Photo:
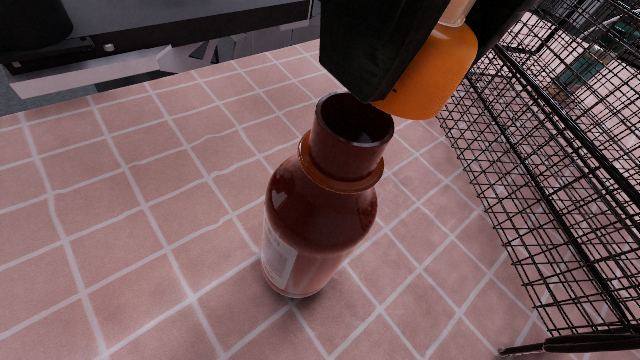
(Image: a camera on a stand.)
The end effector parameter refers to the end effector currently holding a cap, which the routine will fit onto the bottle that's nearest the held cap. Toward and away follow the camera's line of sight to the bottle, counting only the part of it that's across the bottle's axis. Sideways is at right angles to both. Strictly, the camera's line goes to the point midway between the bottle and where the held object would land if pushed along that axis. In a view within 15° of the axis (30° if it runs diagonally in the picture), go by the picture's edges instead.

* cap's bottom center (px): (393, 86)
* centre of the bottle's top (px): (356, 116)
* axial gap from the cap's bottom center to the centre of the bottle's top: 5 mm
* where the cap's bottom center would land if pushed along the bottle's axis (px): (386, 100)

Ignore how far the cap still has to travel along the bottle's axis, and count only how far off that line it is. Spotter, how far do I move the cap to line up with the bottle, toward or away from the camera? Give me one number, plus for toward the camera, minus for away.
+14 mm

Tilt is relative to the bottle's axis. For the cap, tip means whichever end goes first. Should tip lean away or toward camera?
away

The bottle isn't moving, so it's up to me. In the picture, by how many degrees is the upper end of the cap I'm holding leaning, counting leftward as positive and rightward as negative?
-3°

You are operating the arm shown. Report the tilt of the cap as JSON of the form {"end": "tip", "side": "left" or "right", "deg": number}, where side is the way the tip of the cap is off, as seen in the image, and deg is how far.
{"end": "tip", "side": "left", "deg": 3}
